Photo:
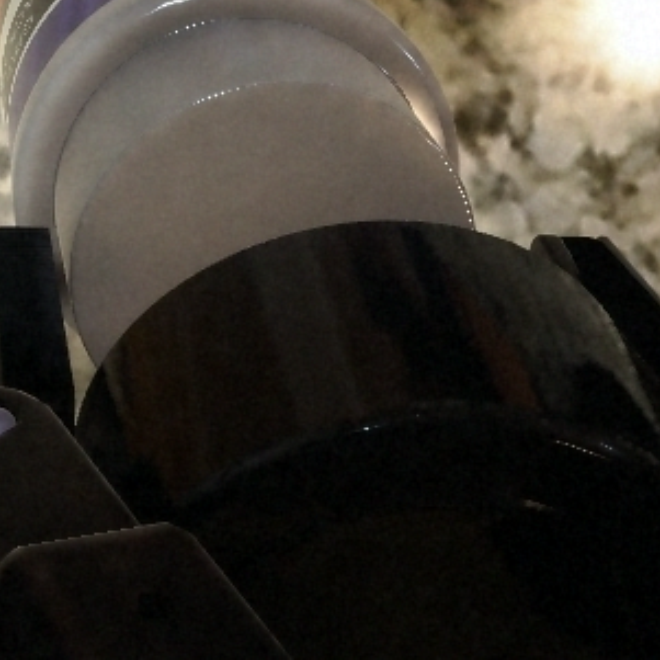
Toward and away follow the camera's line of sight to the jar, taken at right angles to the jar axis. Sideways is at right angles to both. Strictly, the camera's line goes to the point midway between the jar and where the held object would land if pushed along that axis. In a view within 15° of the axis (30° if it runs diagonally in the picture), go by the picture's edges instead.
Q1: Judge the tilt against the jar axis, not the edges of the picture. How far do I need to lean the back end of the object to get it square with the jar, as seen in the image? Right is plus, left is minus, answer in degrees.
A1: 5°
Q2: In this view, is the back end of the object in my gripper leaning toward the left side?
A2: Yes
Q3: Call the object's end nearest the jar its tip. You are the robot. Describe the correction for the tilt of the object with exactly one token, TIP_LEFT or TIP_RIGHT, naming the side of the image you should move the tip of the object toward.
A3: TIP_LEFT
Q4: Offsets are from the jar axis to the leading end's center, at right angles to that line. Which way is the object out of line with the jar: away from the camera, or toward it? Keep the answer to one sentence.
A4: It is out of line away from the camera.
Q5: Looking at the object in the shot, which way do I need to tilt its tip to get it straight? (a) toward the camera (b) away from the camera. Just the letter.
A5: b
